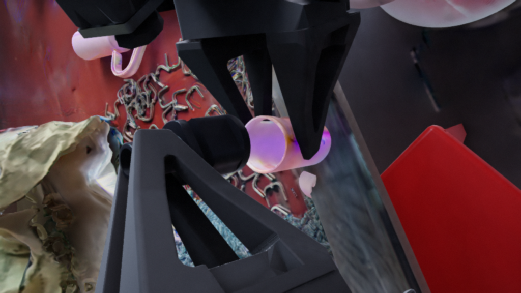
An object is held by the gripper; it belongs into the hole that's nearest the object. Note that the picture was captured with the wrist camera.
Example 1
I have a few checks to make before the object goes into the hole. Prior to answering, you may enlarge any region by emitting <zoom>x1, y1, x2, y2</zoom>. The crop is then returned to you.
<zoom>60, 0, 320, 260</zoom>
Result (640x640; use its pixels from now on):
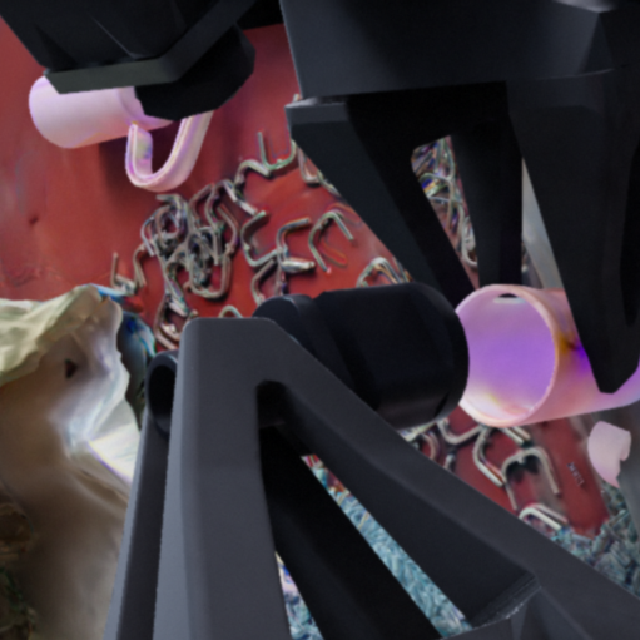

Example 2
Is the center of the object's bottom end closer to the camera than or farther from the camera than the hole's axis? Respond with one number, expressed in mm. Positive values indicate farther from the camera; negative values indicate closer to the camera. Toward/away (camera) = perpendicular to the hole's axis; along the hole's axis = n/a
-0.2

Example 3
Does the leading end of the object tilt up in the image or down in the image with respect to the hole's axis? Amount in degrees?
Up, 6°

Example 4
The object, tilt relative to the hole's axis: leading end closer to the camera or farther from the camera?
Closer

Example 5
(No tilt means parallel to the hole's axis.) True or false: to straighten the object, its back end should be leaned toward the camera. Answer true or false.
true

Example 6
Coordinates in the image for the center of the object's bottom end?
[420, 352]

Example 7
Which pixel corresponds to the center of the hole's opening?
[497, 356]

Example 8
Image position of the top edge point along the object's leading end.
[411, 281]

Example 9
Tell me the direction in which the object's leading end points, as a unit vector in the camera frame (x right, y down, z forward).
[0.66, -0.14, 0.74]

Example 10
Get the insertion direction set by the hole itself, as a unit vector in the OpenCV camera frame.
[0.54, -0.04, 0.84]

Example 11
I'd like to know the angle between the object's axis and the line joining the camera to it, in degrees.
47°

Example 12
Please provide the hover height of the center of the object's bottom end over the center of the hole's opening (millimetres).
27.6 mm

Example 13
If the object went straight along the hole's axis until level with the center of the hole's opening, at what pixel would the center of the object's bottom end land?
[497, 348]
